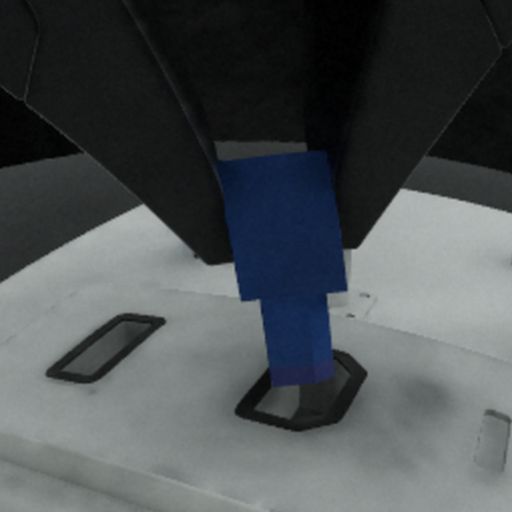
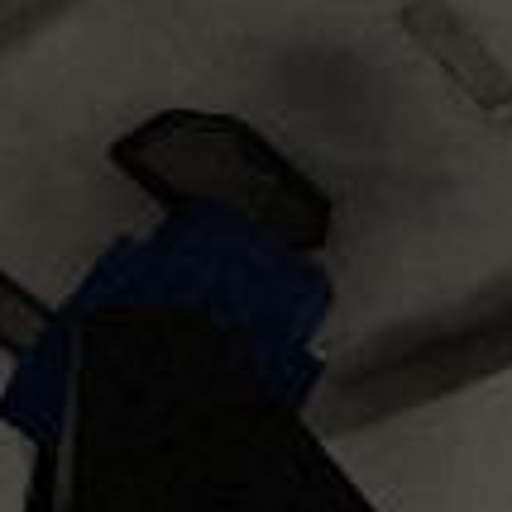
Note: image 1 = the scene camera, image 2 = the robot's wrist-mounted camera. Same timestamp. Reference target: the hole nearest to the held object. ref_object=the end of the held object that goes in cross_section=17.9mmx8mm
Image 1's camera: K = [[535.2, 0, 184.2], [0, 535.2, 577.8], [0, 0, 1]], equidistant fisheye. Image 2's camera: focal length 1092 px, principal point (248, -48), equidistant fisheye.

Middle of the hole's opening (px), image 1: (308, 383)
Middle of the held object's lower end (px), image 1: (300, 367)
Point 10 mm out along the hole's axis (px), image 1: (309, 323)
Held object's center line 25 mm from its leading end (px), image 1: (272, 183)
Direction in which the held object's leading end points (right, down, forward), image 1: [0.19, 0.80, 0.57]
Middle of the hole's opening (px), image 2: (231, 191)
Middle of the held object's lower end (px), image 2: (255, 253)
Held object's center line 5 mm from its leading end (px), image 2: (232, 286)
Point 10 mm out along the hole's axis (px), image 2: (216, 264)
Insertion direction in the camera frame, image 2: [0.12, -0.52, 0.85]
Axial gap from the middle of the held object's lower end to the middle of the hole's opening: 5.3 mm
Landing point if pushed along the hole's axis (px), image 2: (261, 215)
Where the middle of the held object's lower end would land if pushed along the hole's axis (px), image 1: (299, 398)
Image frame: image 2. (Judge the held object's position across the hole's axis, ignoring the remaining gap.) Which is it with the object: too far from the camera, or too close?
Too far from the camera, 2.6 mm.
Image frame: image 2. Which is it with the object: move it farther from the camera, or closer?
Move it closer to the camera, 2.6 mm.
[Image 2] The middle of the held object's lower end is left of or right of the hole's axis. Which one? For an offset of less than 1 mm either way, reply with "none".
Right
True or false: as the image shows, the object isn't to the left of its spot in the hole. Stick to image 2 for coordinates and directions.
True
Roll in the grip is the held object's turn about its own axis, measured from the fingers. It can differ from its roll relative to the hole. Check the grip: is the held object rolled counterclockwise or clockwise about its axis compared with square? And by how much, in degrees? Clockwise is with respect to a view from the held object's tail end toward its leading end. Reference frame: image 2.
Clockwise, 2°
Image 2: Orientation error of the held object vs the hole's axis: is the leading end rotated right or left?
Right
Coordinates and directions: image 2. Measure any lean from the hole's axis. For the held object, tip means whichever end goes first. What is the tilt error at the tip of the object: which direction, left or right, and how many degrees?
Right, 18°
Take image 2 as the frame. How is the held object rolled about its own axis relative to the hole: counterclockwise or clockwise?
Counterclockwise
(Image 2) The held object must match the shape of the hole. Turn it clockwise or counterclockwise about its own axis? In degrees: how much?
Clockwise, 24°
